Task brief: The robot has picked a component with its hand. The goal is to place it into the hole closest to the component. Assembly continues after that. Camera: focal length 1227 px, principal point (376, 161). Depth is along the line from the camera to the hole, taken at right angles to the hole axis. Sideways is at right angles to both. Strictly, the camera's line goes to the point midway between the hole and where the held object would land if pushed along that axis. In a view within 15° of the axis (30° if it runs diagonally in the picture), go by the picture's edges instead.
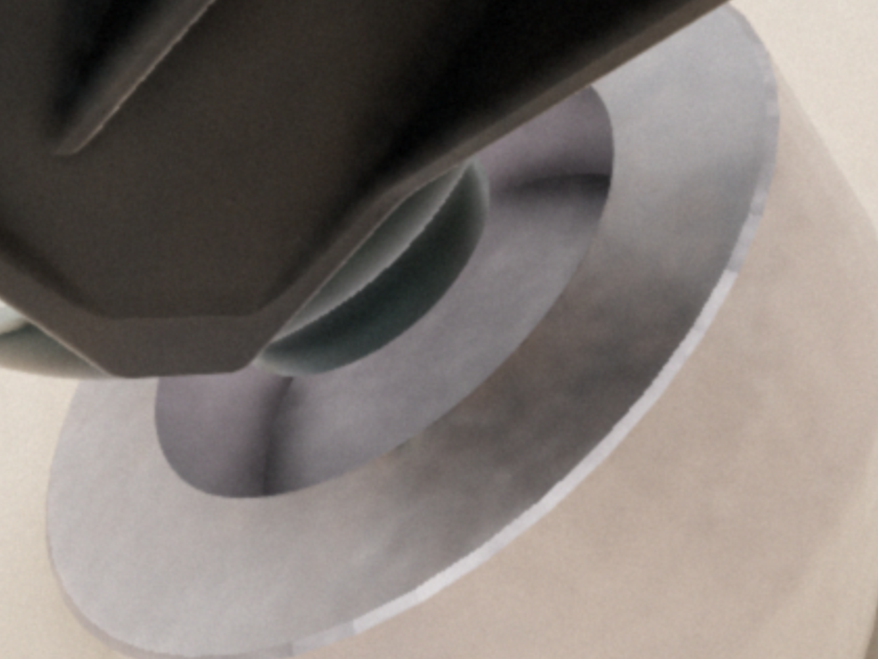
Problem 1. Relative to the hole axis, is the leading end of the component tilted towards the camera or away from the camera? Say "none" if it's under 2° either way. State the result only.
away
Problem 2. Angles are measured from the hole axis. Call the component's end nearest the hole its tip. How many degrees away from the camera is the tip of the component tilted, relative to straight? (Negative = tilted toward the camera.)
5°
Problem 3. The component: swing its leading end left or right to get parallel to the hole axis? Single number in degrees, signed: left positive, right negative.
-1
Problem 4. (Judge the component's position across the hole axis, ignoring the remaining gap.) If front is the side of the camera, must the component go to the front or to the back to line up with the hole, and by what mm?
To the back, 5.4 mm.
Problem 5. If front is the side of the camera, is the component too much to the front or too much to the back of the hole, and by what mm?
Too much to the front, 5.4 mm.
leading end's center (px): (355, 248)
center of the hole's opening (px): (367, 256)
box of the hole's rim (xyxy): [156, 62, 613, 498]
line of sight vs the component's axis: 56°
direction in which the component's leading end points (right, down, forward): [0.53, 0.67, 0.52]
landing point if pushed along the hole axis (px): (380, 276)
